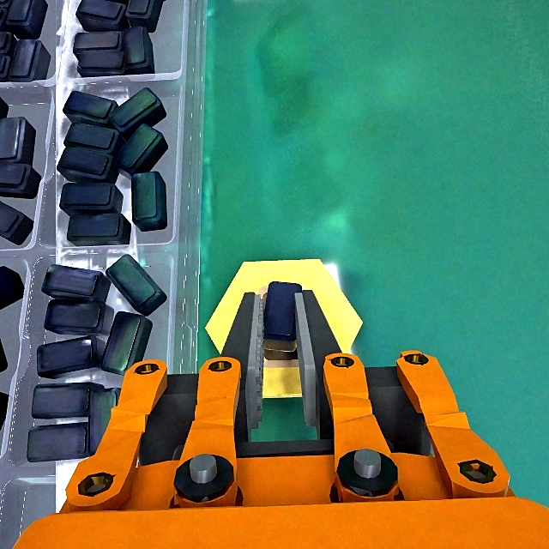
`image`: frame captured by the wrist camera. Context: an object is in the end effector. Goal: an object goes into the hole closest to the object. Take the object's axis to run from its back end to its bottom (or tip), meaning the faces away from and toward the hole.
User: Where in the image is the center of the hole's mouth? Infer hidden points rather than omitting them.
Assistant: [283, 324]
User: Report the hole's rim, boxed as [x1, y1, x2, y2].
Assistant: [262, 290, 305, 360]
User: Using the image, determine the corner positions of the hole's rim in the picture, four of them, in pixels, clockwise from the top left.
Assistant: [262, 291], [302, 290], [305, 359], [263, 360]
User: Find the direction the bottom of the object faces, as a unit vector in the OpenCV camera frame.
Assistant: [0.04, 0.52, 0.85]
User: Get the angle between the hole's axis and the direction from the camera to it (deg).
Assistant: 11°
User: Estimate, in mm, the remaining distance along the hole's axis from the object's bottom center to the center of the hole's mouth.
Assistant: Hard to tell from nearly end-on: probably 0 to 20 mm. A look from the side would help.
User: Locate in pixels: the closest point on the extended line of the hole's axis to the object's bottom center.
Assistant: [283, 322]
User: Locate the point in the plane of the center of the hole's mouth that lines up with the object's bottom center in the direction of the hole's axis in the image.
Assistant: [282, 324]
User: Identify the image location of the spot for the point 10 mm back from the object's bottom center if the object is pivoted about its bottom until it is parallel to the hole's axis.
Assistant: [282, 316]
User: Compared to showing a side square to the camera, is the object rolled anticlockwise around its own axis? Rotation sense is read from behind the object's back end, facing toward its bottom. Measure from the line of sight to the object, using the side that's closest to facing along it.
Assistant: No
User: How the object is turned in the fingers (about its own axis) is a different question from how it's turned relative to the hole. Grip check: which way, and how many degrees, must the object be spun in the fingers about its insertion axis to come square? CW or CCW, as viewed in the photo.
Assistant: CCW 9°
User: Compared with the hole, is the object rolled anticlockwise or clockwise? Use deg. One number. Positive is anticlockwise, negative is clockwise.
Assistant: -9
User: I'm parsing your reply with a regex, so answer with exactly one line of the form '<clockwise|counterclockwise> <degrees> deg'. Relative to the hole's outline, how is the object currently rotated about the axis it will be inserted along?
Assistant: clockwise 9 deg
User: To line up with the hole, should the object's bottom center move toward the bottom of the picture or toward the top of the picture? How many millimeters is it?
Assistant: Down, 0.1 mm
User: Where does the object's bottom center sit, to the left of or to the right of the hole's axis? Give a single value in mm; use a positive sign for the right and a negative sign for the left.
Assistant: -0.3
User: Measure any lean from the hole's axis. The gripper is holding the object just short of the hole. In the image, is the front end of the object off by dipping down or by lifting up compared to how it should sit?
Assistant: down
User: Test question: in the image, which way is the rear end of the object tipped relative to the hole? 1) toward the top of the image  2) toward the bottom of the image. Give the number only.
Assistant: 1
